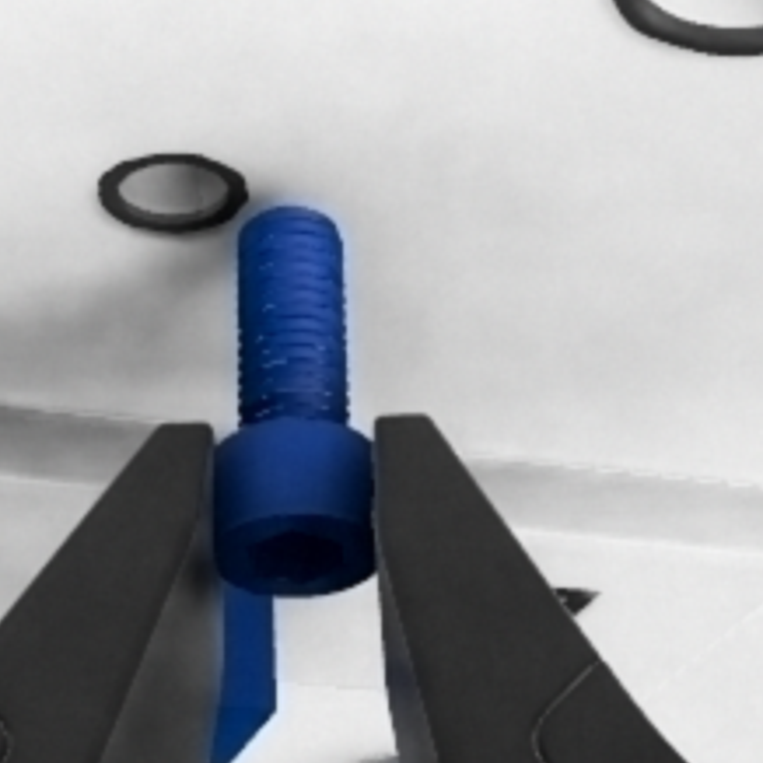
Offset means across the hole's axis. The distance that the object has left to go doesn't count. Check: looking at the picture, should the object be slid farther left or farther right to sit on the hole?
Farther left

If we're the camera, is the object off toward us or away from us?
toward us

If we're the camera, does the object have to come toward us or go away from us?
away from us

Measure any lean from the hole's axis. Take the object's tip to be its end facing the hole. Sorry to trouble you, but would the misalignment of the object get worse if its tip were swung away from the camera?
Yes
